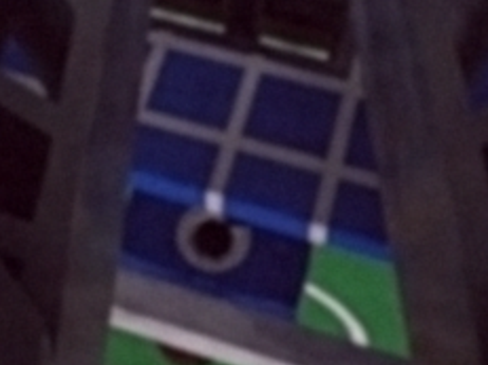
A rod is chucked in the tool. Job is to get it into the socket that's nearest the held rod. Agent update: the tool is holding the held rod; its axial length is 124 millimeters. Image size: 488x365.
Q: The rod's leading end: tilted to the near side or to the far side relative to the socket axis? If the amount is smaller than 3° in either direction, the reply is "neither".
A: neither
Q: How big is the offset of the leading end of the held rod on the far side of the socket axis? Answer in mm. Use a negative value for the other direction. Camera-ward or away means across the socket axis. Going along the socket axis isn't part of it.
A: -1.8
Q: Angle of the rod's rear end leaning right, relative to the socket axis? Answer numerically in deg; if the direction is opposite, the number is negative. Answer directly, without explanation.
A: -1
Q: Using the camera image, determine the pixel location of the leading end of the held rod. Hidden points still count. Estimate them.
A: x=238, y=220
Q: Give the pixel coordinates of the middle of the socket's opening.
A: x=213, y=235
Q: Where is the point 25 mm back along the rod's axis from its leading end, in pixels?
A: x=240, y=132
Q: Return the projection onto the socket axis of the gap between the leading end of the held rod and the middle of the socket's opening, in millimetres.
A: 9.3
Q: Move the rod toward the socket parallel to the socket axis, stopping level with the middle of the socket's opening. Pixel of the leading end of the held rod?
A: x=237, y=247
